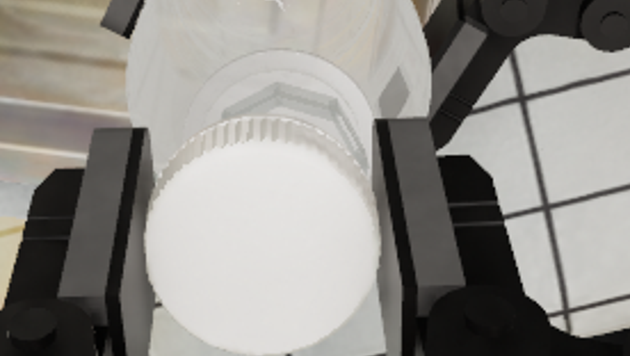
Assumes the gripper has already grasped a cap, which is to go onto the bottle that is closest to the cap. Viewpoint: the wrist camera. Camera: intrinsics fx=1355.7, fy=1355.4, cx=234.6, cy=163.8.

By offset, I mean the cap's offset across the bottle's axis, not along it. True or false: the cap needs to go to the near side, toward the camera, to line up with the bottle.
False

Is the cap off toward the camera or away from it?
toward

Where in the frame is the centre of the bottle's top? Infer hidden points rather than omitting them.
[286, 174]

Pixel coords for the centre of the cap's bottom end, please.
[262, 217]

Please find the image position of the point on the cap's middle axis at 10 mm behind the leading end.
[261, 247]

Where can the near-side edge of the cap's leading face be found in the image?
[260, 111]

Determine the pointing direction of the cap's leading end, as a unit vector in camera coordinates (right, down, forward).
[0.03, -0.34, 0.94]

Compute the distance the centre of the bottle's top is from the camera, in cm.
20.2 cm

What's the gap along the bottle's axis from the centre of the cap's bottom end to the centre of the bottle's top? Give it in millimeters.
24 mm

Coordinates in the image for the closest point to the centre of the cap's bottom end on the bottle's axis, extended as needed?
[289, 235]

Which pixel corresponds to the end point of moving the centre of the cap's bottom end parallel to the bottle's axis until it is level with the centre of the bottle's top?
[263, 157]

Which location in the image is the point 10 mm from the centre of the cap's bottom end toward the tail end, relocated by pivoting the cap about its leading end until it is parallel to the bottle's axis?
[262, 246]
